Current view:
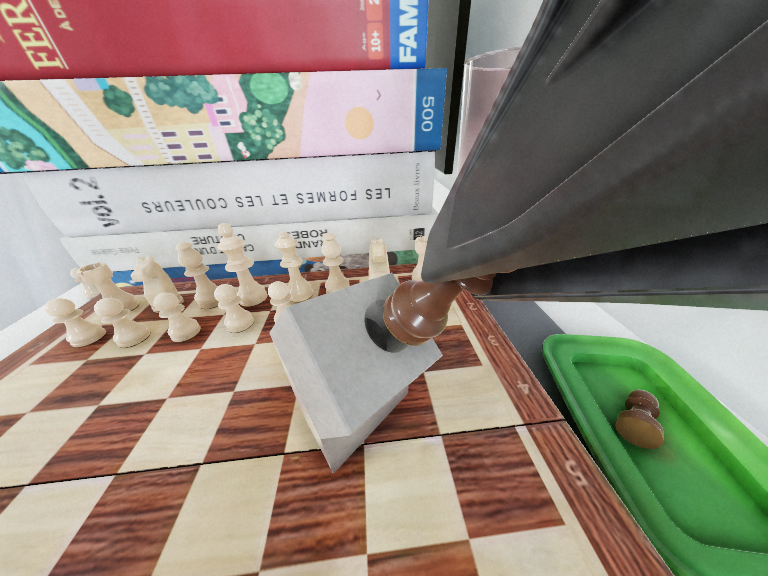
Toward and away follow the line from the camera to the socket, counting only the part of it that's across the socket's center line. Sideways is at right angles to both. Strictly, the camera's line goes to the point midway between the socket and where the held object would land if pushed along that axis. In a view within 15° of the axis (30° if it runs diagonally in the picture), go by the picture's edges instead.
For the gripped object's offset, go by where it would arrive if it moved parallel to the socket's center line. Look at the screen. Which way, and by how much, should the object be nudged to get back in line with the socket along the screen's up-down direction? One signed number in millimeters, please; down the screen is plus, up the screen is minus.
-1.5 mm
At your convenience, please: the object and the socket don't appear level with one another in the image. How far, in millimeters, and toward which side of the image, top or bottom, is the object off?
Toward the bottom, 1.5 mm
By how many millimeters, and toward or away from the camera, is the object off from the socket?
1.4 mm toward the camera.
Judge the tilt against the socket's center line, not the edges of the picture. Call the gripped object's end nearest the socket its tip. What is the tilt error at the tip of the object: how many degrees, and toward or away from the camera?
4° away from the camera
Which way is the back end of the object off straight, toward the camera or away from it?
Toward the camera, by 4°.
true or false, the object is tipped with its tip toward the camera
false
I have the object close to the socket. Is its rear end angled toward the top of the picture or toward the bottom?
Top
